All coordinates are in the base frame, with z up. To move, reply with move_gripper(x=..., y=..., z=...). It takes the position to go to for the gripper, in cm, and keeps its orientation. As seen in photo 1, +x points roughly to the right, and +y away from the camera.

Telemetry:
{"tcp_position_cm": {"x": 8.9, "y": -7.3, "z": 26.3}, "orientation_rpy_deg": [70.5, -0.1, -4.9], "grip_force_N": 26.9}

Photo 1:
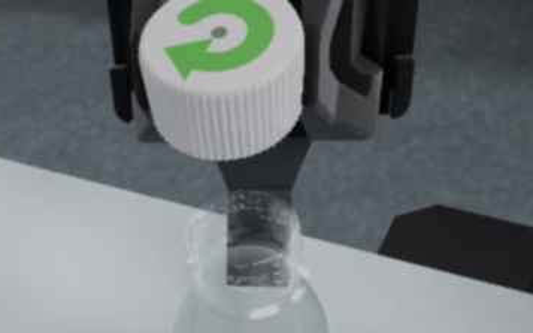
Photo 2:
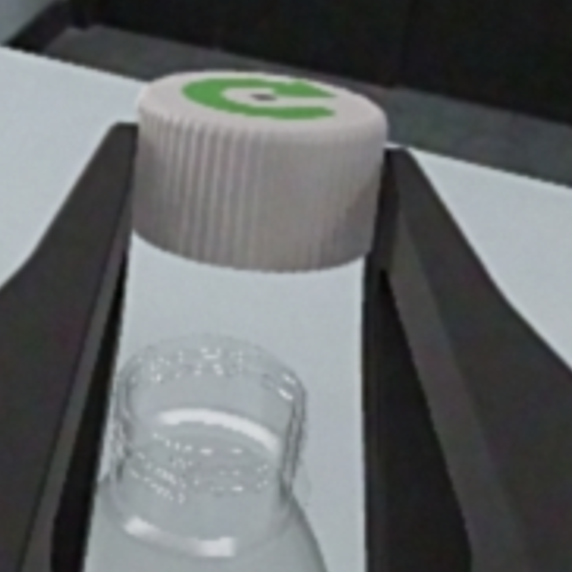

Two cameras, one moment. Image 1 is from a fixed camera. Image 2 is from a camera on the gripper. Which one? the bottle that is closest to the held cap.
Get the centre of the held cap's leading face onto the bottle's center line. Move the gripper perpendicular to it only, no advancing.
move_gripper(x=9.1, y=-7.8, z=26.3)
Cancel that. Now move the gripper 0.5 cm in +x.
move_gripper(x=9.4, y=-7.3, z=26.3)
